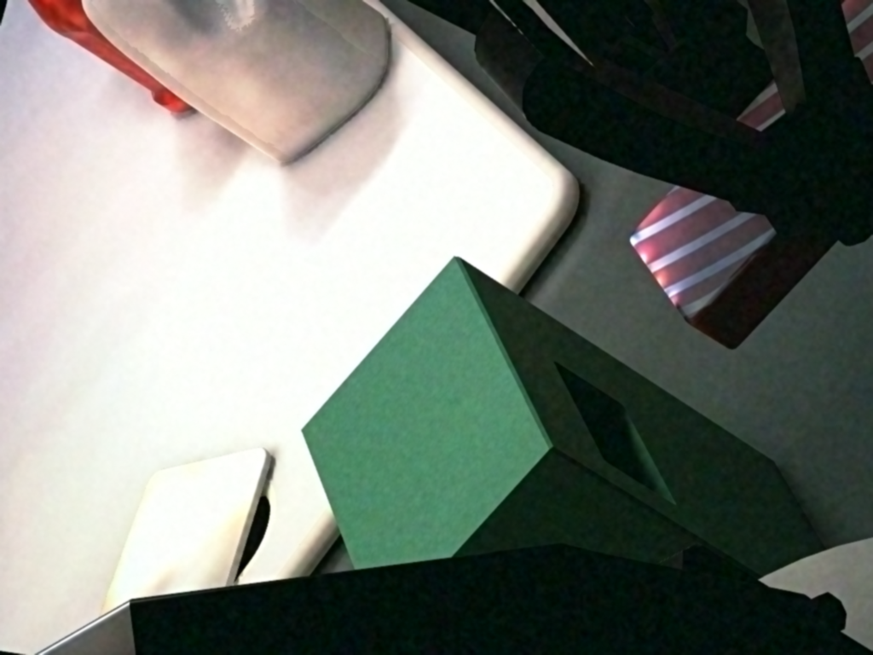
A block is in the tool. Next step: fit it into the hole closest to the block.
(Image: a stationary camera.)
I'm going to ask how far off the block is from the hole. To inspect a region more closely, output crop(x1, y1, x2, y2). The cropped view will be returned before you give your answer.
crop(410, 110, 870, 570)
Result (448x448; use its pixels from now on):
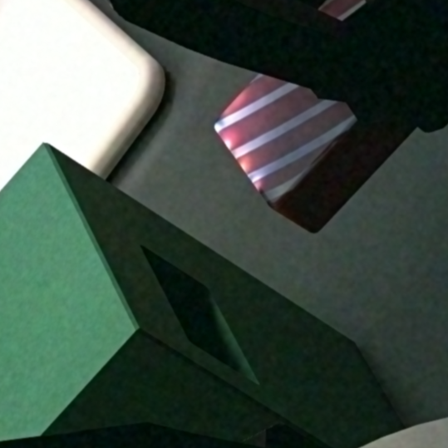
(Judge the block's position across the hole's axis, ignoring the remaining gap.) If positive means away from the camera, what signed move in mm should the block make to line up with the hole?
-8 mm
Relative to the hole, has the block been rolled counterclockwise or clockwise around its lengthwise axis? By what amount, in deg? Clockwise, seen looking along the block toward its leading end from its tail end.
Counterclockwise, 9 degrees
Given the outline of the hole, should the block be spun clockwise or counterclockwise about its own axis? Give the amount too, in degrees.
Clockwise, 9 degrees
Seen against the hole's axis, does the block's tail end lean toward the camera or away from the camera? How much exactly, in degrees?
Away, 1 degree
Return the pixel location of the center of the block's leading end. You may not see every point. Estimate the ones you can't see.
(262,180)
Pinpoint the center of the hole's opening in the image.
(198,313)
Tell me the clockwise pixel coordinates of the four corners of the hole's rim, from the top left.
(138,243), (207,287), (260,386), (189,341)
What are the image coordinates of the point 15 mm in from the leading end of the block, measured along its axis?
(323,114)
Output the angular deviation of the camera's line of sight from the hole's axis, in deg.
75 degrees
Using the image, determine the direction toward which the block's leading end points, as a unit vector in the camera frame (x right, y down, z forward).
[-0.65, 0.72, 0.25]
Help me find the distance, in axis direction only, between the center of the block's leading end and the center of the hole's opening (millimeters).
22 mm
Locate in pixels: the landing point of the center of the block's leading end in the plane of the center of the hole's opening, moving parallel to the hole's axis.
(175,275)
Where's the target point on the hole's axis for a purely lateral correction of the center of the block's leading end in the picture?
(286,217)
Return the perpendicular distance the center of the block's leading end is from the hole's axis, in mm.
11 mm
